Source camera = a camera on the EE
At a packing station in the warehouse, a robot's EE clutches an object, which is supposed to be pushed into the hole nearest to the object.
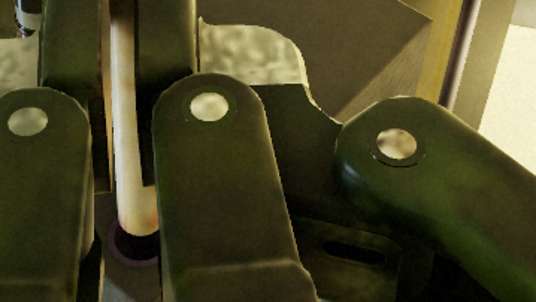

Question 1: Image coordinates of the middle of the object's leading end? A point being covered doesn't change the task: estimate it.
(141, 217)
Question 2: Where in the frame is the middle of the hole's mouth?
(140, 237)
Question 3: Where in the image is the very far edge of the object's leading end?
(141, 198)
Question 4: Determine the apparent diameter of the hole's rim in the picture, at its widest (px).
54
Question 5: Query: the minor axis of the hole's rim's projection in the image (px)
46
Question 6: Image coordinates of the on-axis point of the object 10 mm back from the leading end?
(140, 180)
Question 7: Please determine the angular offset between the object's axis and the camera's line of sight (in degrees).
36
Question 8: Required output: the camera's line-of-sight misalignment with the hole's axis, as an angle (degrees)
33
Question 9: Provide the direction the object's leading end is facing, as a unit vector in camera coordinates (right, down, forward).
[-0.02, 0.79, 0.61]
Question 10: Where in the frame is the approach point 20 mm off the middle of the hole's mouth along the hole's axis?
(139, 167)
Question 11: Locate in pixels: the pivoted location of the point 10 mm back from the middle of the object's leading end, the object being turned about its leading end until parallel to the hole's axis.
(140, 182)
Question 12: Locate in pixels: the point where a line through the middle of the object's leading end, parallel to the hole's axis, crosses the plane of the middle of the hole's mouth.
(141, 238)
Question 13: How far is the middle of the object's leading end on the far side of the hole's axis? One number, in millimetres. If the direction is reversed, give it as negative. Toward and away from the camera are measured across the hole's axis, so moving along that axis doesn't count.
-0.3
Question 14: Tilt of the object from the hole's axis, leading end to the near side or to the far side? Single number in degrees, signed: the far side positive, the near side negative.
-2
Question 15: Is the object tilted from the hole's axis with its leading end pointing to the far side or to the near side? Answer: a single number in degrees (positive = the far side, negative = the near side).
-2
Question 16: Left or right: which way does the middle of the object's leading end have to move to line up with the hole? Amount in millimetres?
0.2 mm left
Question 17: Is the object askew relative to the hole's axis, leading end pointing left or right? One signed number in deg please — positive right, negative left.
1
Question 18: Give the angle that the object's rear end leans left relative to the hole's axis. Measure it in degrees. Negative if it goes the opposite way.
1
